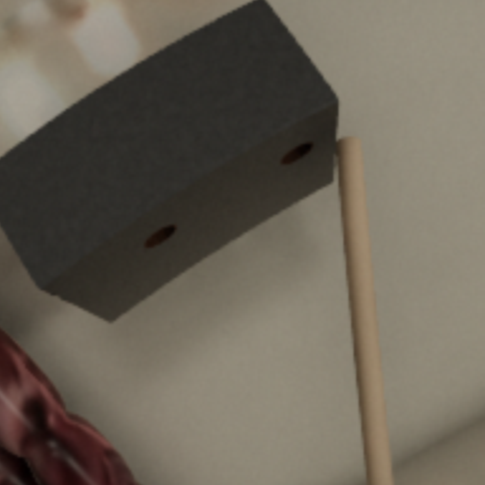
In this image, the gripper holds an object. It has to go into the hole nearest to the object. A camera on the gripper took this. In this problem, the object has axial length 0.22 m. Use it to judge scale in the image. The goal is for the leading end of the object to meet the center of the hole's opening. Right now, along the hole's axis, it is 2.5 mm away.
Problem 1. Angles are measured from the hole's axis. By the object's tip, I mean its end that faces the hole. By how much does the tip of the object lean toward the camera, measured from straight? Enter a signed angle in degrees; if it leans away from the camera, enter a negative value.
-4°
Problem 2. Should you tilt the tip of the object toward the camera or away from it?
toward
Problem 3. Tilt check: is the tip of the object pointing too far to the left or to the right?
right
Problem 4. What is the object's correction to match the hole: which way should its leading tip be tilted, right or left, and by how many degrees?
Left, 26 degrees
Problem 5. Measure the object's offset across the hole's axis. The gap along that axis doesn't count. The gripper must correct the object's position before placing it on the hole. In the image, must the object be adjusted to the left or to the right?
To the left
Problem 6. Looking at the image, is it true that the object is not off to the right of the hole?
No
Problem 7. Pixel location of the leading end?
(348, 140)
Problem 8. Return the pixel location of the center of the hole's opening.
(297, 153)
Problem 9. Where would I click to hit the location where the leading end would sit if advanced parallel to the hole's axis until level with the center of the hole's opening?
(340, 128)
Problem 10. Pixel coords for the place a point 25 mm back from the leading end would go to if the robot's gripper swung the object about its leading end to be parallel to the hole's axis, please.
(430, 263)
